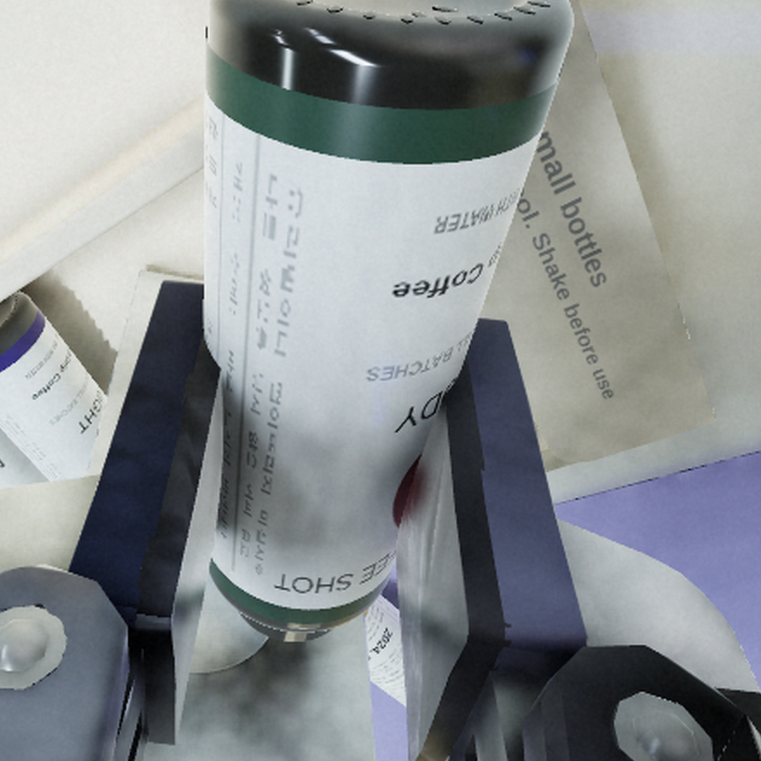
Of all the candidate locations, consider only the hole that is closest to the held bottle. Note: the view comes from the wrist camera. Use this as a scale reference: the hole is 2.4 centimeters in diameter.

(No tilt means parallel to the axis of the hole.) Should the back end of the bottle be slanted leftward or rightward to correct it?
It should be slanted rightward.
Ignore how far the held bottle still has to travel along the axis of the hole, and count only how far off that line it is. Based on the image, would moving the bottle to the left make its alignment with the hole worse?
No
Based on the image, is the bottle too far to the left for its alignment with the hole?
No
